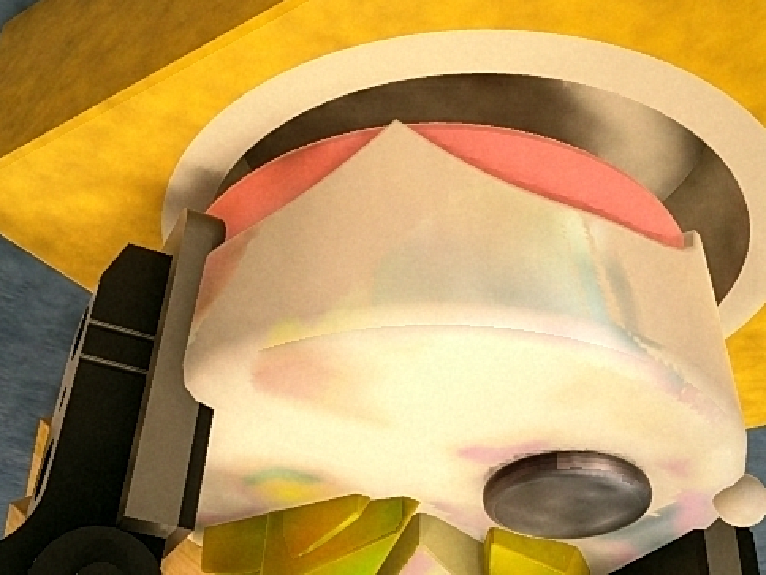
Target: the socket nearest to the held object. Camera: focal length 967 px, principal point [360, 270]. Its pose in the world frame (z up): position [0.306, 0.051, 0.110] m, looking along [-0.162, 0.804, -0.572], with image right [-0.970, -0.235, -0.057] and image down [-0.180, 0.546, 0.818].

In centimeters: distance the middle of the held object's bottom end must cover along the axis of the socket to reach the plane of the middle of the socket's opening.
0.37 cm
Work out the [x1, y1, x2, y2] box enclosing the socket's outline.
[206, 73, 750, 392]
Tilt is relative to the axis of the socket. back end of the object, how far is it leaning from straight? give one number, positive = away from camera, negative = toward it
-3°
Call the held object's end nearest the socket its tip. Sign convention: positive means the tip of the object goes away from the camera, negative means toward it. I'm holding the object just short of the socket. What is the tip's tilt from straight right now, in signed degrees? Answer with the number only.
3
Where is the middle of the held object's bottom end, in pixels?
[431, 297]
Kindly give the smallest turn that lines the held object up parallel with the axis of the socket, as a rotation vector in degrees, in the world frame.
[-3, 1, 0]
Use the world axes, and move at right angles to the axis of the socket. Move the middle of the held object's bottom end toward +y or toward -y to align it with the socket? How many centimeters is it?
-y, 0.32 cm
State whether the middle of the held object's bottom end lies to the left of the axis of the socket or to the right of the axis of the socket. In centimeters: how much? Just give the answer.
left, 0.52 cm
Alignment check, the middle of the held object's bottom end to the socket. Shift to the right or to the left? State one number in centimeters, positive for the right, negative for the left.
+0.52
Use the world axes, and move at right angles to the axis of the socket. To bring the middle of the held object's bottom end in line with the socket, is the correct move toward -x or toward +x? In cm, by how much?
-x, 0.45 cm
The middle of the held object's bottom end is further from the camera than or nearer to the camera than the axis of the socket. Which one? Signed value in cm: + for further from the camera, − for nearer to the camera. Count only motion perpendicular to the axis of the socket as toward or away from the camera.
+0.16
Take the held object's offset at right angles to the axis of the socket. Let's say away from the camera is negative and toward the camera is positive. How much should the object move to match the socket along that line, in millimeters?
+1.6 mm
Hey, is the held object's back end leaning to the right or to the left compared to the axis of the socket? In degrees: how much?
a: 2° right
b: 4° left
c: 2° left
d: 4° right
a
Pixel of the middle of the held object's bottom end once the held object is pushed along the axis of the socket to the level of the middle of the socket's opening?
[431, 275]
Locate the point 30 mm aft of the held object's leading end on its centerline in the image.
[434, 504]
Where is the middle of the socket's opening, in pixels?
[470, 268]
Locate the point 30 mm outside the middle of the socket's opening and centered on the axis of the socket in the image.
[472, 475]
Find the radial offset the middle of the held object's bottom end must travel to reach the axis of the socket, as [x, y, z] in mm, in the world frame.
[-4.5, -3.2, 0.0]
